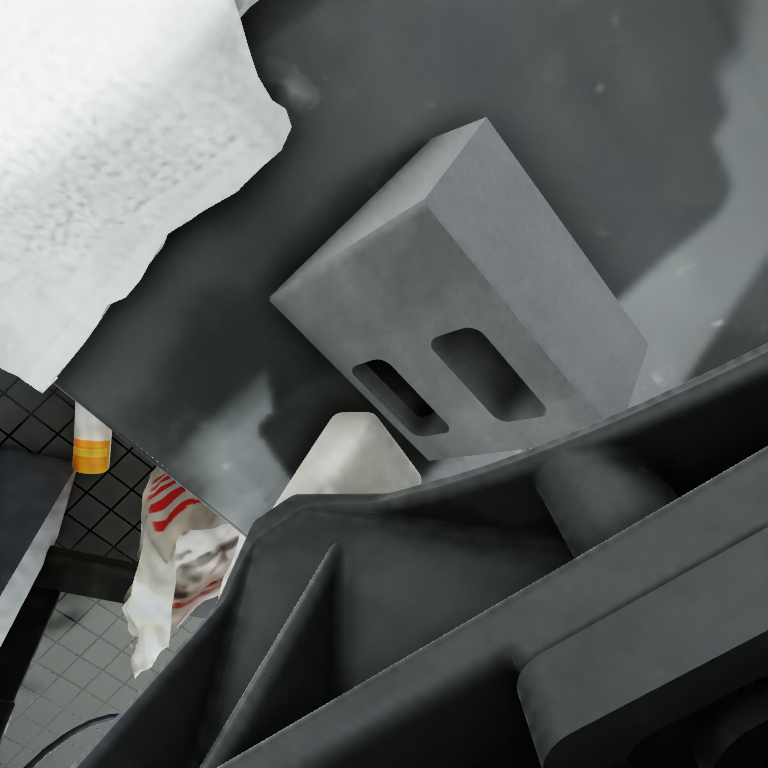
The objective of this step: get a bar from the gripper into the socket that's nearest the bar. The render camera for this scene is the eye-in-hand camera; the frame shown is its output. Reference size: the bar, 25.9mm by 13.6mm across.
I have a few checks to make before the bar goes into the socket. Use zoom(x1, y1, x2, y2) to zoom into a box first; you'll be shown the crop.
zoom(300, 320, 520, 540)
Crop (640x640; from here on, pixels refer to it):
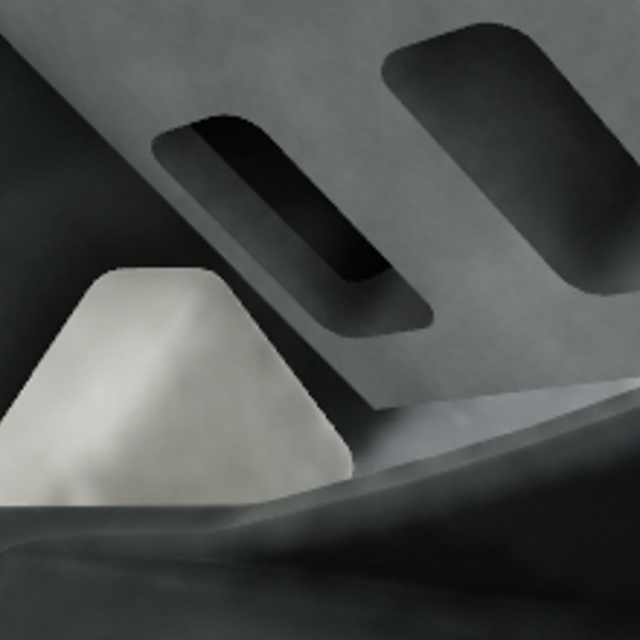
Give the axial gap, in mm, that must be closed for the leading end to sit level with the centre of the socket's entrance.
11.5 mm
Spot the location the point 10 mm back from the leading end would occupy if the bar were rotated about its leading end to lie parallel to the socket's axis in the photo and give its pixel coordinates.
[183, 455]
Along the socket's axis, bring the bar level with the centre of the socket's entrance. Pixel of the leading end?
[303, 252]
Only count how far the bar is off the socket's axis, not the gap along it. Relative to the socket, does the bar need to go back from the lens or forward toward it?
Forward toward the lens, 1.9 mm.
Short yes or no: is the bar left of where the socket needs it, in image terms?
No
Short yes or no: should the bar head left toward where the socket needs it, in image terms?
Yes
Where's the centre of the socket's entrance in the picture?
[291, 232]
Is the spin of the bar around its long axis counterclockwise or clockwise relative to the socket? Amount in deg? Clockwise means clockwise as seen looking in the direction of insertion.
clockwise, 13°
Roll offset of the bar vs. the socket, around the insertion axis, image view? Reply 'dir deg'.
cw 13
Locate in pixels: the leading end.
[241, 357]
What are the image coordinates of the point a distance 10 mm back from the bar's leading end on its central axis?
[183, 455]
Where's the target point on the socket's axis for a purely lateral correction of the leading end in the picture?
[228, 337]
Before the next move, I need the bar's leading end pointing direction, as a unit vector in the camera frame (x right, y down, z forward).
[0.46, -0.72, 0.52]
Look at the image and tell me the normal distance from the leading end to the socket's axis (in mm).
2.5 mm
